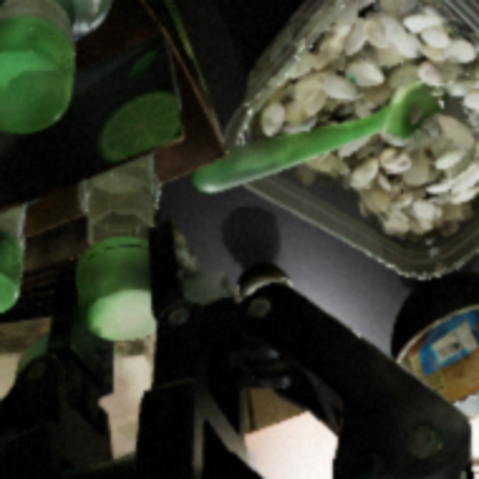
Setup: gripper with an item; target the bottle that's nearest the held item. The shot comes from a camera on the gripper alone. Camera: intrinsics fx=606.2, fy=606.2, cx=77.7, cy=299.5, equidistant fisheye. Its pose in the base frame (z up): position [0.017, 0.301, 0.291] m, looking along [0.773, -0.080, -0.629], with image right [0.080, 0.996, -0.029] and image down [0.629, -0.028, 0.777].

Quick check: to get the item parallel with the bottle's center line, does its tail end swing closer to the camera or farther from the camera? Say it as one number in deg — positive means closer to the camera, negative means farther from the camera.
2
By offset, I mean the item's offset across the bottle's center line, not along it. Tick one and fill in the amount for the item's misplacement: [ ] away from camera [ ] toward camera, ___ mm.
Away from camera, 2.5 mm
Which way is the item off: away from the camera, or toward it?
away
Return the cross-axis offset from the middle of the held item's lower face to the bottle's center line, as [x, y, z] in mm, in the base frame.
[-2.5, 0.2, 0.0]
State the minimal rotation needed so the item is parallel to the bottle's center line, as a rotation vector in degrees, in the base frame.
[6, -3, 0]
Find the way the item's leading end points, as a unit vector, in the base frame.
[-0.04, -0.10, -0.99]
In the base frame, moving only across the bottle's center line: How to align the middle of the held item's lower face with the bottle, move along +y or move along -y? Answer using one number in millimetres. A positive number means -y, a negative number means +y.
-0.2
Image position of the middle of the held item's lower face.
(120, 265)
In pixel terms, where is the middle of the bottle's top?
(120, 233)
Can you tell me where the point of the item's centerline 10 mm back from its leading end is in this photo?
(124, 293)
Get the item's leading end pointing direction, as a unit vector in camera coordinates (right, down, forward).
[-0.07, -0.80, 0.60]
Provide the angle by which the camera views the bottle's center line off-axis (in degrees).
45
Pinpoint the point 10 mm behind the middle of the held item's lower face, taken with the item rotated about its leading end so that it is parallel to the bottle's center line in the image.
(121, 292)
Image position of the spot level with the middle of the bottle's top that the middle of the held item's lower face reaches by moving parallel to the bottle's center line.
(119, 239)
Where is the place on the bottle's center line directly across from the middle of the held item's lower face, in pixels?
(121, 259)
